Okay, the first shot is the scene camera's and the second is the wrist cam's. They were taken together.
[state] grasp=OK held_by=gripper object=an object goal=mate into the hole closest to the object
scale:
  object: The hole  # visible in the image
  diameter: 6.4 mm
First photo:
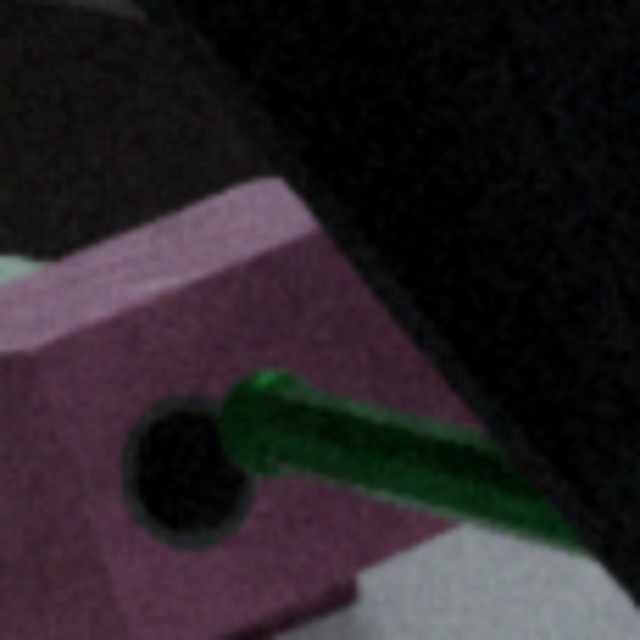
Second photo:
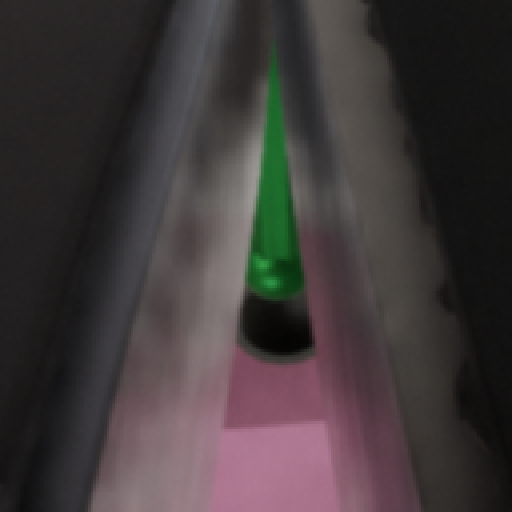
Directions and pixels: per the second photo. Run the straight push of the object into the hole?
No. Swing the object's back end 10° closer to the camera, pivoting on its leading end. Move the object 2.8 mm farther from the camera. Then guide it straight in.
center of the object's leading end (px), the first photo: (243, 416)
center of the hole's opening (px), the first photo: (190, 472)
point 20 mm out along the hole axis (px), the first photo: (392, 467)
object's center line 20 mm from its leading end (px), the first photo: (470, 476)
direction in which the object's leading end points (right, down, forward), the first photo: [-0.59, -0.22, 0.78]
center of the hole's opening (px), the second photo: (283, 317)
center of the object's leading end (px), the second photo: (278, 289)
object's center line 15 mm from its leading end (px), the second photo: (272, 111)
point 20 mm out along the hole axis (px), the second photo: (275, 124)
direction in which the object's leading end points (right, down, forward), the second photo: [0.03, 0.89, 0.46]
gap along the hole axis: 6.7 mm
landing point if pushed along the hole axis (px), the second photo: (281, 349)
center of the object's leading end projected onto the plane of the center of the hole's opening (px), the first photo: (178, 418)
